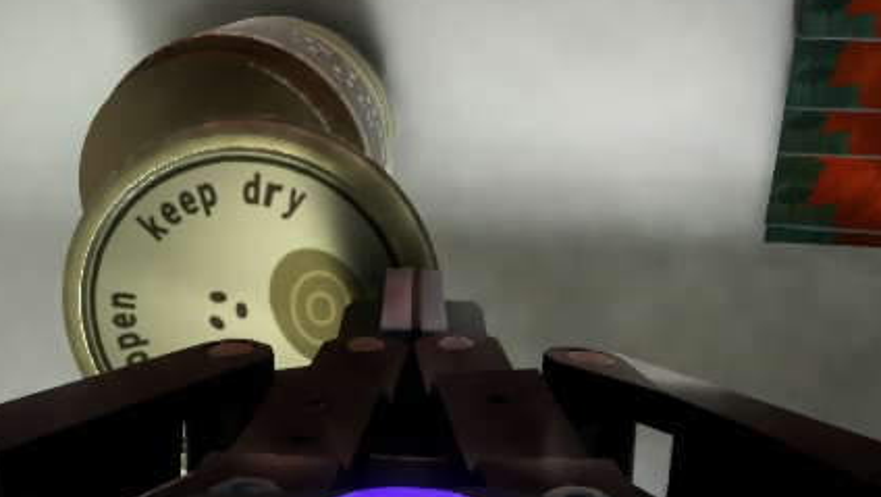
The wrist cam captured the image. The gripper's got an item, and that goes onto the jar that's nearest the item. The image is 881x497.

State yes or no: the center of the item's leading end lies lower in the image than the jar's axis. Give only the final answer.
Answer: Yes
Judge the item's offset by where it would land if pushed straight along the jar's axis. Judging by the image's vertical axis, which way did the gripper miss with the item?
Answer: Down
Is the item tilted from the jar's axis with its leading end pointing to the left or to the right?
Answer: Left
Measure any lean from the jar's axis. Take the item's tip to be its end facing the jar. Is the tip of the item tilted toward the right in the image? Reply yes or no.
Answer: no
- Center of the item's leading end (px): (255, 301)
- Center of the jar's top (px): (210, 197)
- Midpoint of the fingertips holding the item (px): (414, 316)
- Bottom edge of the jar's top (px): (219, 325)
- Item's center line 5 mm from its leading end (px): (251, 309)
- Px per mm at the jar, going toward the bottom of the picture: 4.0
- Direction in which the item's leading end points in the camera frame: [0.05, -0.28, 0.96]
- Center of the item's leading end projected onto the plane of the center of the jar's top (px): (301, 234)
